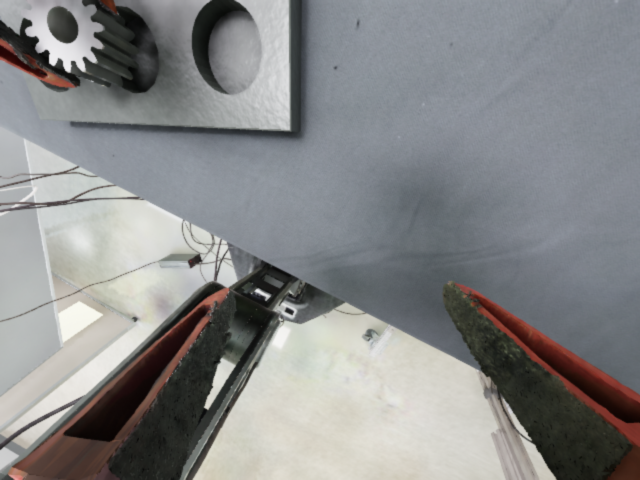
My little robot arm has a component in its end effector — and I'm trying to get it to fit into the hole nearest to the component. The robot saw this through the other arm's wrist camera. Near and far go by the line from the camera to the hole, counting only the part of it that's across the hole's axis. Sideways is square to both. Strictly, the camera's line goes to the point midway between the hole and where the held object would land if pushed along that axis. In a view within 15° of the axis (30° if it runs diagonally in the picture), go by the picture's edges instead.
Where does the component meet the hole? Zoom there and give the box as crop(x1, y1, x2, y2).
crop(0, 0, 170, 170)
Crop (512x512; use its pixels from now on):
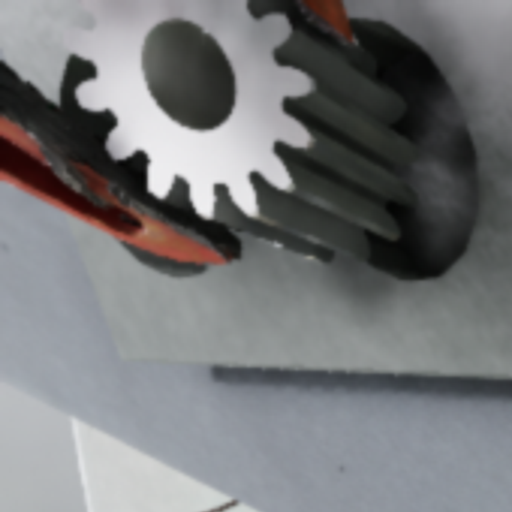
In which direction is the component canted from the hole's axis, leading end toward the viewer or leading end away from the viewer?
Away
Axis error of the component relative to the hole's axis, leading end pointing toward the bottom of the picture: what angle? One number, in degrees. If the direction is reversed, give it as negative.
10
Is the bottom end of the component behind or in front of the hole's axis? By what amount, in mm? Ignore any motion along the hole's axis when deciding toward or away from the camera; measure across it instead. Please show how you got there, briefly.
Leading end at x=317, y=146, hole at x=386, y=157
Gap along the axis ≈ 7.2 mm
Pushed straight in, it lands at x=352, y=157
Its miss has a component of 36.9 px away from the viewer
Scale that way ≈ 4.21 px/mm
Offset = 36.9 / 4.21 = 8.8 mm
So: 8.8 mm behind
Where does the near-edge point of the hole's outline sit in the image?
x=479, y=186
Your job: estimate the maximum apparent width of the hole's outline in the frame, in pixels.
274
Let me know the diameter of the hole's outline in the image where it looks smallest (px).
166
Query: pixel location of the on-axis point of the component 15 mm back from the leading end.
x=246, y=107
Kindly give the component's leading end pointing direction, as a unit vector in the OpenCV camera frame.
[0.02, -0.28, 0.96]
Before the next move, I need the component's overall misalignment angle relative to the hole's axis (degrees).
15
